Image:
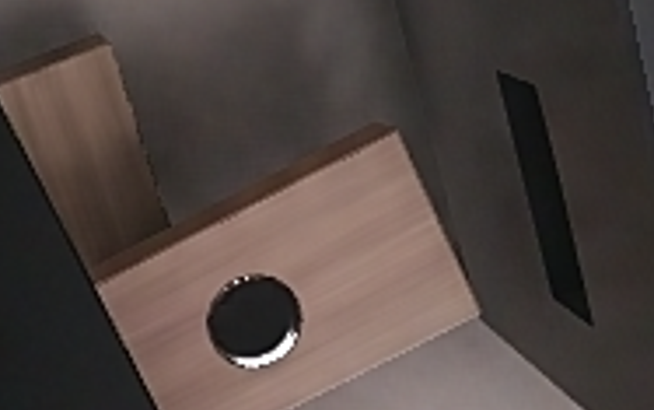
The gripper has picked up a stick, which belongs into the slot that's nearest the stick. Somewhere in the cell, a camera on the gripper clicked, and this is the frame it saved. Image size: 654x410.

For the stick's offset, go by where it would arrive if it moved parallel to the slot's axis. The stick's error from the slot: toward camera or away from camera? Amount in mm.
Away from camera, 12.9 mm.

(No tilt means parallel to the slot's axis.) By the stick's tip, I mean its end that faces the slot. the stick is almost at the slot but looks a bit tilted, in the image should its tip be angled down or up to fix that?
its tip should be angled down.

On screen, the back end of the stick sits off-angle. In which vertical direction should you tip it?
Up

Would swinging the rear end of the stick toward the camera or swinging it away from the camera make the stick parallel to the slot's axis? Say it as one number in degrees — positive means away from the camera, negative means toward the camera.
-1

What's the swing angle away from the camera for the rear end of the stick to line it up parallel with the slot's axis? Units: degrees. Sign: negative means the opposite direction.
-1

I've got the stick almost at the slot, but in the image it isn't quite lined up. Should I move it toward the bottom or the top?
bottom

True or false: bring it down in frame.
True

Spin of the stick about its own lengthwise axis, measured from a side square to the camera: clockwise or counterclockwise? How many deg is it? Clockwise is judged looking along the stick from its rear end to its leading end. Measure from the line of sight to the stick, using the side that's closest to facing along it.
Clockwise, 16°

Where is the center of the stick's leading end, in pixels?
(430, 215)

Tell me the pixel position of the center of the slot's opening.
(545, 198)

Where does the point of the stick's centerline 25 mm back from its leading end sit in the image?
(163, 351)

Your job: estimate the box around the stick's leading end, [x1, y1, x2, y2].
[377, 118, 483, 313]

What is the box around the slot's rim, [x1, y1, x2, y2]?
[495, 69, 596, 329]

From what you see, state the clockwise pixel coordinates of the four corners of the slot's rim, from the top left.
(495, 69), (537, 86), (596, 329), (552, 298)

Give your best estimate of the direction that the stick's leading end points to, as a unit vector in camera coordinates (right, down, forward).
[0.89, -0.45, -0.10]

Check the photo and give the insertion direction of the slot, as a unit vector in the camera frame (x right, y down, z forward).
[0.94, -0.33, -0.08]

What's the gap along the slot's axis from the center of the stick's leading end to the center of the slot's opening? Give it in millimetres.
5.6 mm

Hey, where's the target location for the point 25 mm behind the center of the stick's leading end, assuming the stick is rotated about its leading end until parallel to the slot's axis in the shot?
(147, 315)

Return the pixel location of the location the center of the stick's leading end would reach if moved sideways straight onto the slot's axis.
(473, 223)

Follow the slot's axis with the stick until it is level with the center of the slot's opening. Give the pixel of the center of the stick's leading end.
(495, 192)

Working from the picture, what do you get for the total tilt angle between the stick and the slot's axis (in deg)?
8°
